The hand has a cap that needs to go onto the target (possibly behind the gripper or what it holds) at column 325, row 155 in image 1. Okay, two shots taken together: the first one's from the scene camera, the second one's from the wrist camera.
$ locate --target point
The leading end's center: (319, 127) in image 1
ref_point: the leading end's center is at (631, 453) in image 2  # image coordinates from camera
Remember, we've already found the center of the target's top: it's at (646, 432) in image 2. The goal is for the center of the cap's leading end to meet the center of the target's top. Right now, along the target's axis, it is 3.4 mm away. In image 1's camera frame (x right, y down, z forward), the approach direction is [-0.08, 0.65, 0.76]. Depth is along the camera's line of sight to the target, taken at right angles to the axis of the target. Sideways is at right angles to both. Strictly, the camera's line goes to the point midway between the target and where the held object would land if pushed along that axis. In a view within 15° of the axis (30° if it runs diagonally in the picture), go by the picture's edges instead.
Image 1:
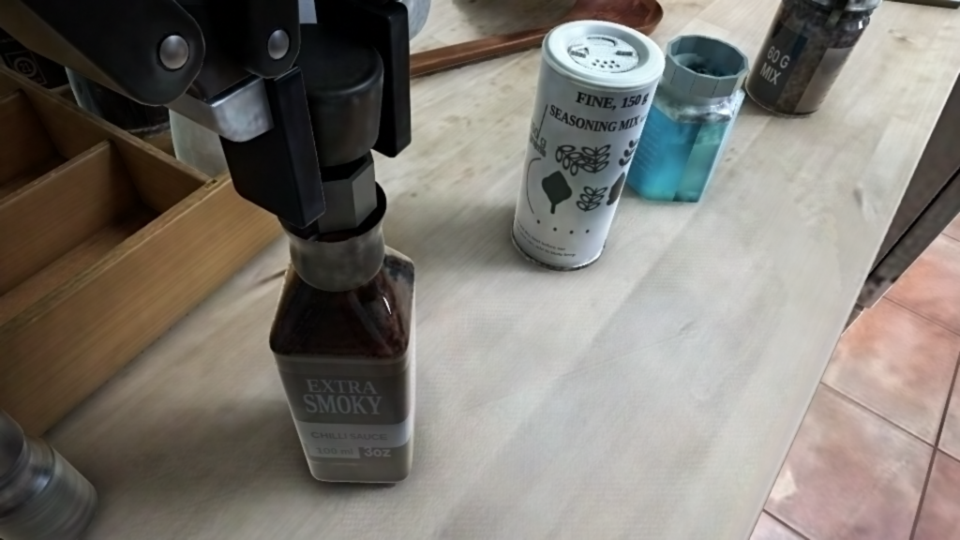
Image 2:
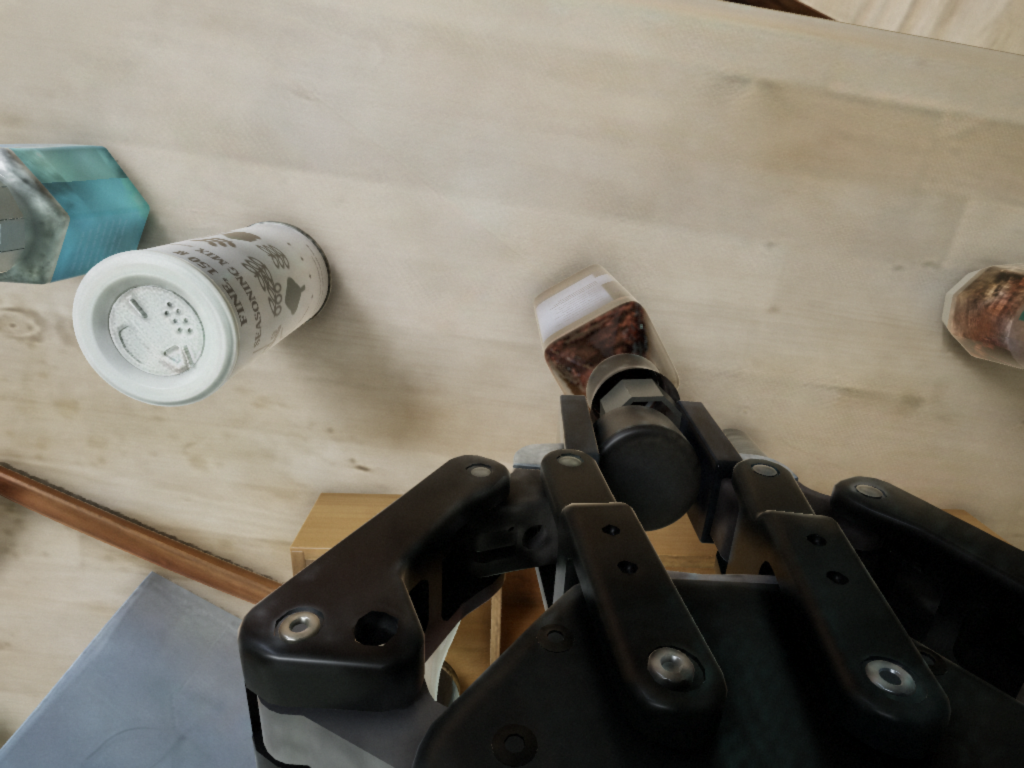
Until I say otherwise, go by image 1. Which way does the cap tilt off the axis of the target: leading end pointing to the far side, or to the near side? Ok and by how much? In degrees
Far side, 2.4°
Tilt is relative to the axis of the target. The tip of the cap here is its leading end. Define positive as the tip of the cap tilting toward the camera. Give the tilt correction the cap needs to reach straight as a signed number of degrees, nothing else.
2.4
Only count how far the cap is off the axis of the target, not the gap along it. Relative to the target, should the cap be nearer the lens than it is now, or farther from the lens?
Nearer
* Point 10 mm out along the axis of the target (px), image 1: (320, 119)
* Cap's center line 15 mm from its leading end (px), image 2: (643, 475)
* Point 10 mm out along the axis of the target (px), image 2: (655, 448)
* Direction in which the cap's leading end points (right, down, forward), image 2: [0.01, -0.25, 0.97]
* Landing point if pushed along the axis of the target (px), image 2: (629, 447)
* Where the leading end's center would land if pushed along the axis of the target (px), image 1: (321, 139)
